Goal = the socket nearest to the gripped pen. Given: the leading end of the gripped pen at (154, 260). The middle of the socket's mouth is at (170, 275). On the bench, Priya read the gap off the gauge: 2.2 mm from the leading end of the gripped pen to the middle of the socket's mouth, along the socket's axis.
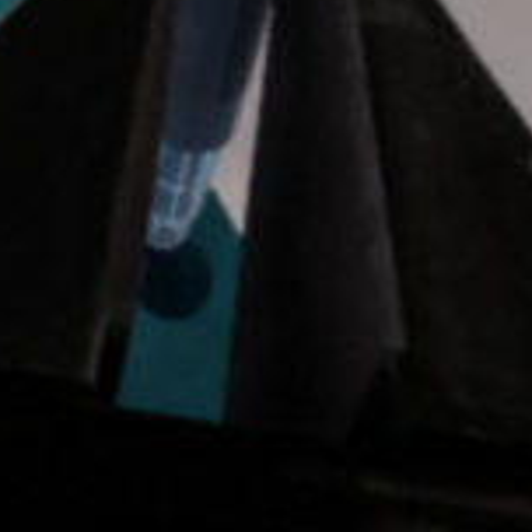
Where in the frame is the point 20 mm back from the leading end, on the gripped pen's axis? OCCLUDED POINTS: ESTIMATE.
(180, 156)

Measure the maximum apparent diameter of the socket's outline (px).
93

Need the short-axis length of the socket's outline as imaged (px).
83

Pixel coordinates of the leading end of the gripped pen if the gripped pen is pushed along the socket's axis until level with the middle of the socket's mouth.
(150, 266)

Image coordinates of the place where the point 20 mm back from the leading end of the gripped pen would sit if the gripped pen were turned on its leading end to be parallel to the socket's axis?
(195, 196)

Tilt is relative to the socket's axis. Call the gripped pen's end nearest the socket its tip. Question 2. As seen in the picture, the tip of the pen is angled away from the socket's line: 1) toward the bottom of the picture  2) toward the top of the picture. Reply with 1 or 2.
1

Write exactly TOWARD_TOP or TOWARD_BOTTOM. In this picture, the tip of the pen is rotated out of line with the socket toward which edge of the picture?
TOWARD_BOTTOM

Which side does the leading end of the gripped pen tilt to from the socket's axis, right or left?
Right

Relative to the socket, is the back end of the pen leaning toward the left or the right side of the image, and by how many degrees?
Toward the left side, 4 degrees

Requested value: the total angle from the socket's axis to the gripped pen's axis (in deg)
16
